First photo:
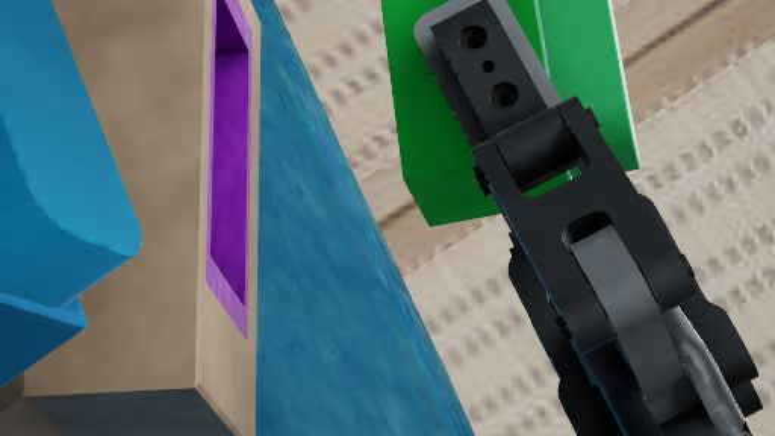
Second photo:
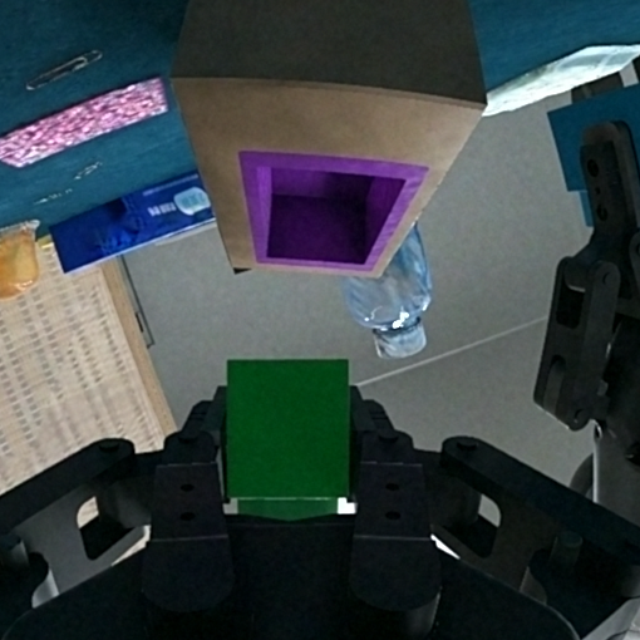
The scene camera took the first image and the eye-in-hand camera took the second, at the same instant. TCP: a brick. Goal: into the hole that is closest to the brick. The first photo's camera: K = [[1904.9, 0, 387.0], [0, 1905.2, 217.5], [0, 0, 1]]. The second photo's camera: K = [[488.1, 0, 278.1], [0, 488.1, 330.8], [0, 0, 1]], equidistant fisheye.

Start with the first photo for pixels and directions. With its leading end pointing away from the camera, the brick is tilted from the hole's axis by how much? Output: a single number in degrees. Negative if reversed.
2

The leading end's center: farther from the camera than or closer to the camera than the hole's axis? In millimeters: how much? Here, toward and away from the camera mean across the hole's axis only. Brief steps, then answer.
The first photo: leading end at x=401, y=85, hole at x=230, y=147
The second photo: leading end at x=287, y=361, hole at x=322, y=225
Let g be the gap along the axis, d the offset away from the first photo's camera, and s the offset downward in the first photo
s ≈ -11.6 mm
In the first photo it looks 41.1 mm out along the axis: 0.98 g + 0.2 d = 41.1
In the second photo it looks -8.4 mm across the axis (right is positive): -0.93 d - 0.37 s = -8.4
Solving: g = 39.2 mm, d = 13.6 mm
=> farther, 13.6 mm

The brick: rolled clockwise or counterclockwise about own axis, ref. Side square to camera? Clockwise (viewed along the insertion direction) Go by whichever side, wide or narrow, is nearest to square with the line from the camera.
clockwise

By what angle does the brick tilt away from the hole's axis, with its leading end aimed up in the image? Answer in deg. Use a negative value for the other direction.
-7
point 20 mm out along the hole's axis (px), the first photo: x=315, y=141
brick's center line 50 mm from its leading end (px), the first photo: x=611, y=43
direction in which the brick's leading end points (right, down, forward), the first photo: [-0.97, 0.18, 0.16]
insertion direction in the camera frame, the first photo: [-0.99, 0.06, 0.12]
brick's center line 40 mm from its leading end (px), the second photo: x=287, y=487
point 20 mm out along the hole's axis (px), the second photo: x=318, y=290
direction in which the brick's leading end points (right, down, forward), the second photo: [0.00, -1.00, 0.08]
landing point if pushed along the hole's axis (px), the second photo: x=295, y=242
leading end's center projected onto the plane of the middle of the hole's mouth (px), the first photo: x=238, y=97
